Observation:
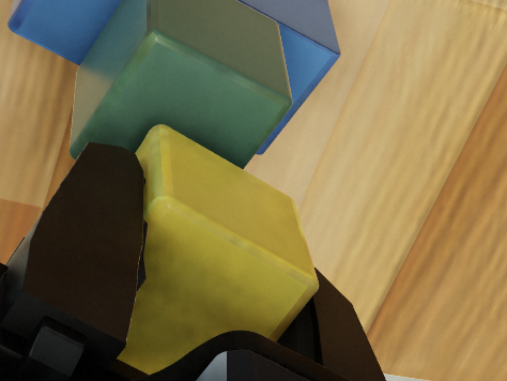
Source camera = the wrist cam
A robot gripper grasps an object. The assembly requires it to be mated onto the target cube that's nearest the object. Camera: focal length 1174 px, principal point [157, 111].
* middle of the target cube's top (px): [179, 132]
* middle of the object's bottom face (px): [181, 225]
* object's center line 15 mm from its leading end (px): [185, 269]
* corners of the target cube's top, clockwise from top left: [151, 30], [296, 104], [204, 224], [65, 159]
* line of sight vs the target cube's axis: 34°
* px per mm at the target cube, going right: 5.7
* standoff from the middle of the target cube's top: 9.1 mm
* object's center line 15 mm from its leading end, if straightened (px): [183, 283]
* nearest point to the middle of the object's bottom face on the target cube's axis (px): [180, 162]
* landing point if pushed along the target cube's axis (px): [180, 194]
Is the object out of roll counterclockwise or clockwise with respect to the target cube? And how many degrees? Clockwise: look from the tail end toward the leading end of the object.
2° clockwise
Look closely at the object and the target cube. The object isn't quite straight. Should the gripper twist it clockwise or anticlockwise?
anticlockwise
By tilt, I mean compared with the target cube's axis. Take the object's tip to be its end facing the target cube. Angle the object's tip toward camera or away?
toward
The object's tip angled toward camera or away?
away
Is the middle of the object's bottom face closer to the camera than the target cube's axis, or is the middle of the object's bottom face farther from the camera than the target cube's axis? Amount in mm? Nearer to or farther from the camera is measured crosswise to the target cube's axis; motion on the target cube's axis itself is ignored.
13.6 mm farther
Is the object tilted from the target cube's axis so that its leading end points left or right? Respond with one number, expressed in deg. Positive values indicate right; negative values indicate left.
-2
